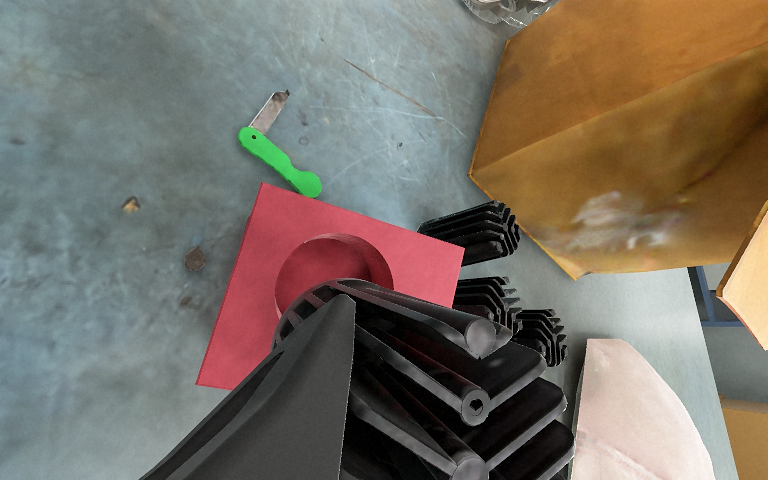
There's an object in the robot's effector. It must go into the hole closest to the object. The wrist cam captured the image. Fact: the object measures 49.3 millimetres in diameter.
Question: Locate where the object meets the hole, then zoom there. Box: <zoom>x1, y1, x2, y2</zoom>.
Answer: <zoom>120, 60, 540, 480</zoom>
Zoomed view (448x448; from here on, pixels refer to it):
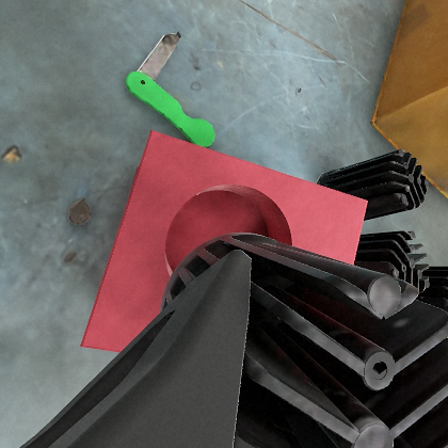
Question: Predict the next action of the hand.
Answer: Move the object 3.1 mm to the right and 16.8 mm toward the top of the picture. Then push it straight in.
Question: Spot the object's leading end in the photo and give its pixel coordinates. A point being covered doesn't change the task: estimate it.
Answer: [239, 308]
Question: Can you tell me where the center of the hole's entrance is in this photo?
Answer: [232, 247]
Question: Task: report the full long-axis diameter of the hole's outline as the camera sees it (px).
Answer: 131 px
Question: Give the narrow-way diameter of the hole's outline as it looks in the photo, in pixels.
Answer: 125 px
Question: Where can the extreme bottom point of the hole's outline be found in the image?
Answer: [231, 313]
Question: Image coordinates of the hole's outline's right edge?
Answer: [292, 246]
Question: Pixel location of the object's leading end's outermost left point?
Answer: [159, 315]
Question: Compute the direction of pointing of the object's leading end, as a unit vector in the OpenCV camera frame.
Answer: [-0.34, 0.07, 0.94]
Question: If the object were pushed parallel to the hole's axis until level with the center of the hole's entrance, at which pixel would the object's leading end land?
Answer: [224, 289]
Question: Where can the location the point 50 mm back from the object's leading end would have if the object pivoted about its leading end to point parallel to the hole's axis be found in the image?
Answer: [291, 371]
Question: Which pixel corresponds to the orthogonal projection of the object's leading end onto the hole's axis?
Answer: [248, 255]
